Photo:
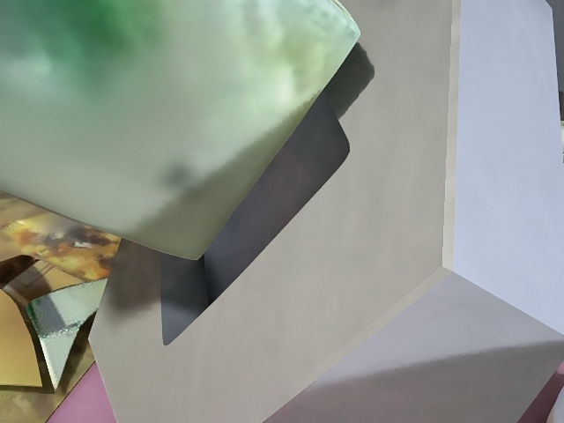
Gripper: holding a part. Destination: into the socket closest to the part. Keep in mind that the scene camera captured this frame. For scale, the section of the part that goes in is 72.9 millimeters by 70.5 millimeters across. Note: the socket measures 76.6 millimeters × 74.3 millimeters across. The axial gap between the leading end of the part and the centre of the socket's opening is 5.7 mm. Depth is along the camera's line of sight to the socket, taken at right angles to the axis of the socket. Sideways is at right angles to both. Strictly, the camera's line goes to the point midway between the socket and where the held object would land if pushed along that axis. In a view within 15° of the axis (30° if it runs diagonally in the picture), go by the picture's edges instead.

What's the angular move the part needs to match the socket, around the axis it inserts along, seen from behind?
3.0 degrees clockwise
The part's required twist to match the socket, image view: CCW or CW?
CW
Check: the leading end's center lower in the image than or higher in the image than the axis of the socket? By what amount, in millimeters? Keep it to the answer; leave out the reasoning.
21.1 mm higher
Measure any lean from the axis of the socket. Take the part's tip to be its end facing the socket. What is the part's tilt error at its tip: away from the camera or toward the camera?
The tip is off by 3.0° toward the camera.
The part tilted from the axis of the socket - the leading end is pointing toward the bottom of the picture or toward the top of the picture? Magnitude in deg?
2.6 degrees up
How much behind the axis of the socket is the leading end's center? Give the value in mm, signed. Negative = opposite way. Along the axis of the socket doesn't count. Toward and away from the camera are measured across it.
-1.8
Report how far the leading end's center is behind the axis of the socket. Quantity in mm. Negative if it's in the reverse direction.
-1.8
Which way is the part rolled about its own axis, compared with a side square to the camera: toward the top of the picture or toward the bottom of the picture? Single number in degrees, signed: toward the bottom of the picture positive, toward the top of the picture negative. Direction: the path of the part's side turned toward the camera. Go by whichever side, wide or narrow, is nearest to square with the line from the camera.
+17.4
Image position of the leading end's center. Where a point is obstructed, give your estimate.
[253, 97]
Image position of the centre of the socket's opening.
[229, 172]
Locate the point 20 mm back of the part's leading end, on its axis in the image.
[188, 60]
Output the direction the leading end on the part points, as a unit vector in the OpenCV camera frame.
[0.80, 0.38, 0.47]
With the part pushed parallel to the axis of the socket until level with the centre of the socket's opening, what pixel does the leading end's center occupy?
[269, 108]
